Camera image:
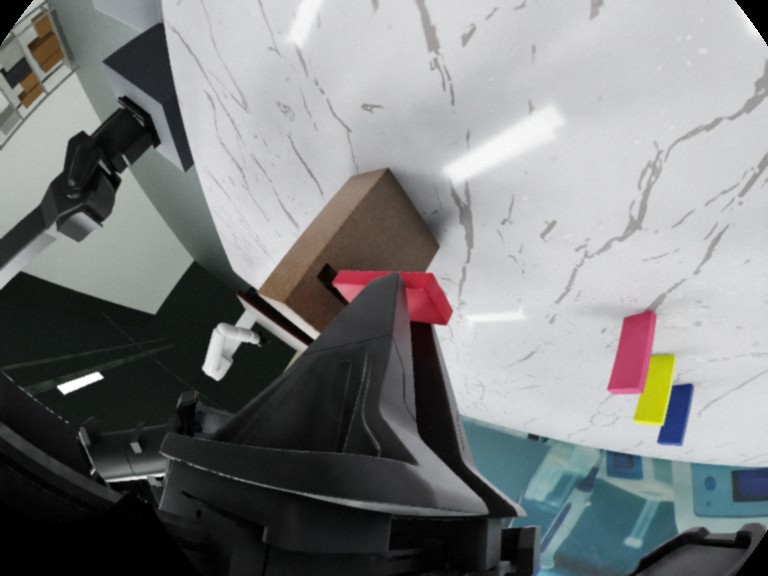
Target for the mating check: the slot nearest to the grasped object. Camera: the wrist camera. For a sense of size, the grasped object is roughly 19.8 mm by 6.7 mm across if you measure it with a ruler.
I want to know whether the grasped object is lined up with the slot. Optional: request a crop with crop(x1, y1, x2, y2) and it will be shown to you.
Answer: crop(270, 190, 460, 380)
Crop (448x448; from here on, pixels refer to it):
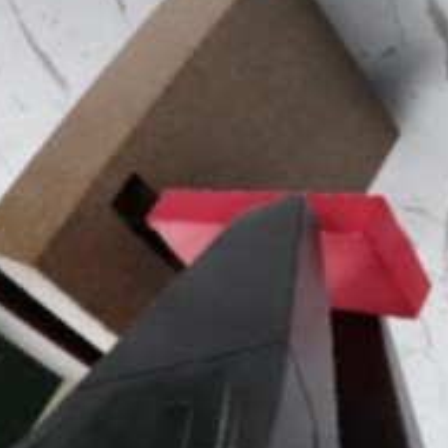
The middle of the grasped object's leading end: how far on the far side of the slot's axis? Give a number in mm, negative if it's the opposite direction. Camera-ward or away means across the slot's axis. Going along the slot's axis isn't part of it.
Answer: -1.4
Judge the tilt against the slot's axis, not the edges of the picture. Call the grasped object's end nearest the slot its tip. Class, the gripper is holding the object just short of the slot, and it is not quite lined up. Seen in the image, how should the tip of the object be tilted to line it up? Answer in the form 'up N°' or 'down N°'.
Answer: up 5°
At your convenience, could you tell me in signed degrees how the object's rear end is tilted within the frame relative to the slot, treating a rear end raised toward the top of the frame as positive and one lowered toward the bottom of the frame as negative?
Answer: +5°
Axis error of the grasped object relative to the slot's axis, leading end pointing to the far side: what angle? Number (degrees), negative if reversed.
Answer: -4
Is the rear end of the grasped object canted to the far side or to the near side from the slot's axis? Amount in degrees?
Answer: 4° to the far side
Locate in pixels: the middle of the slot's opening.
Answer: (157, 224)
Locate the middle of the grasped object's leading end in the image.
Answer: (185, 240)
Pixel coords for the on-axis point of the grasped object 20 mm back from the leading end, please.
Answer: (271, 248)
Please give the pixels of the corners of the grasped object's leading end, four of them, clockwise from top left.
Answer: (164, 188), (224, 261), (206, 290), (143, 217)
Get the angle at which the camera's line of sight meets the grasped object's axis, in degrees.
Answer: 42
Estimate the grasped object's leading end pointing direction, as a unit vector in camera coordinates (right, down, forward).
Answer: [-0.75, -0.05, 0.66]
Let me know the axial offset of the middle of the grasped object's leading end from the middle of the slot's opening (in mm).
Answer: 11.4
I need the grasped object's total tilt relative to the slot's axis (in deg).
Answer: 6
